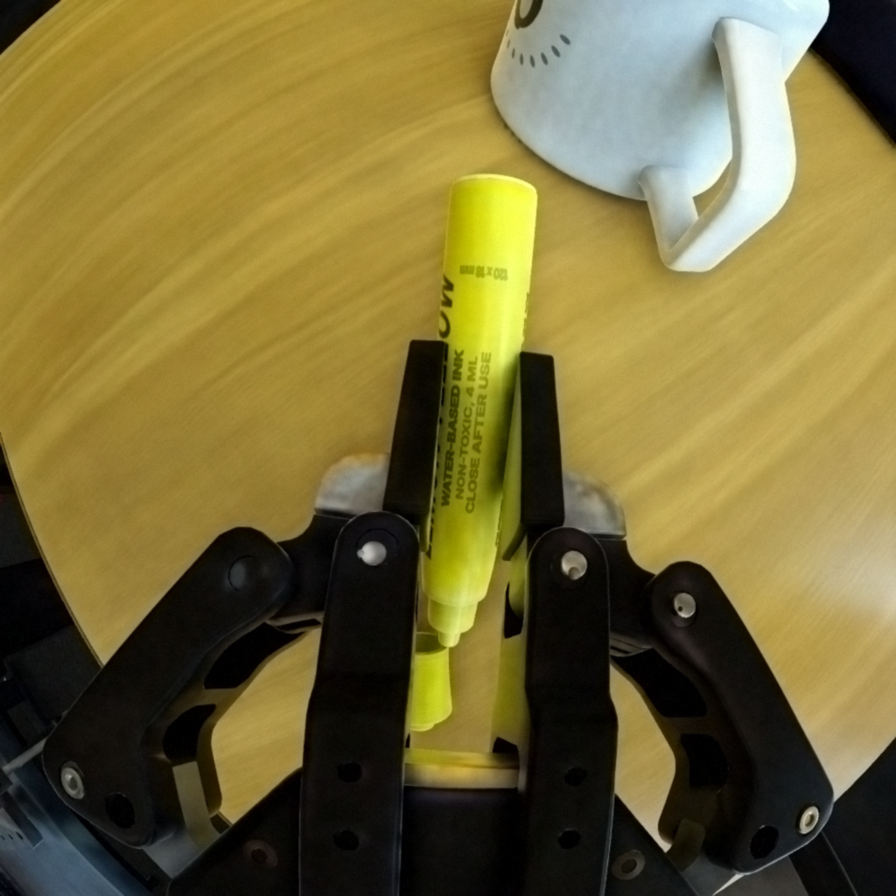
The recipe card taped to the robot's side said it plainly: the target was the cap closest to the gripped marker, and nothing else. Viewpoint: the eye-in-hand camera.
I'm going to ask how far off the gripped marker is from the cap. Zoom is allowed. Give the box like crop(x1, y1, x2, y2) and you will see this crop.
crop(340, 520, 530, 710)
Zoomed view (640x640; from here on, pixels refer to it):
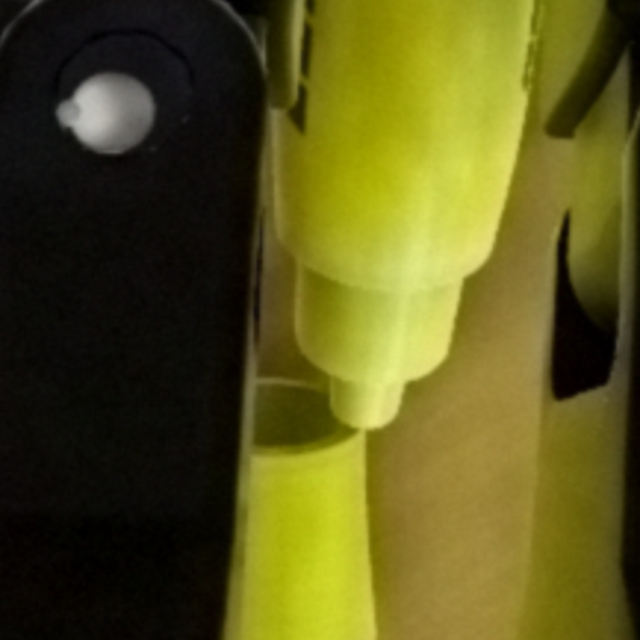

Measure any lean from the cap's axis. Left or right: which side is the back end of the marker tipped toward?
Right

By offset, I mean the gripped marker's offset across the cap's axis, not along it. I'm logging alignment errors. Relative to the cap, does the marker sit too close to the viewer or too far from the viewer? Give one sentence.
It sits too close to the viewer.

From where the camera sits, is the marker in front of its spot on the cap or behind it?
in front

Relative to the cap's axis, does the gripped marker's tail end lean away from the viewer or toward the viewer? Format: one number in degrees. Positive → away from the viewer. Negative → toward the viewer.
-15

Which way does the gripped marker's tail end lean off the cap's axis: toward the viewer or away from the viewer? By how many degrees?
15 deg toward

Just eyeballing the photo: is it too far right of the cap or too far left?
It's too far right.

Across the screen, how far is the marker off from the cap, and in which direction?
7.5 mm to the right

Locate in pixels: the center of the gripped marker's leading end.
(361, 427)

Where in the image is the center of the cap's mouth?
(268, 414)

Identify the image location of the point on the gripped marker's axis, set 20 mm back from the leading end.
(385, 220)

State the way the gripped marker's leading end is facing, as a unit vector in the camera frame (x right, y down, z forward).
[-0.09, 0.96, 0.26]

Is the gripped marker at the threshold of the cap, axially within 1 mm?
Yes

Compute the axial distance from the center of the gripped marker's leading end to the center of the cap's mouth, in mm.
0.6

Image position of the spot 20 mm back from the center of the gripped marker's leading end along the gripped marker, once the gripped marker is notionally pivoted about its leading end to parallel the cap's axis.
(368, 190)

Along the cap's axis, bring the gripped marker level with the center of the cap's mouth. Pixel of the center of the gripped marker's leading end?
(361, 433)
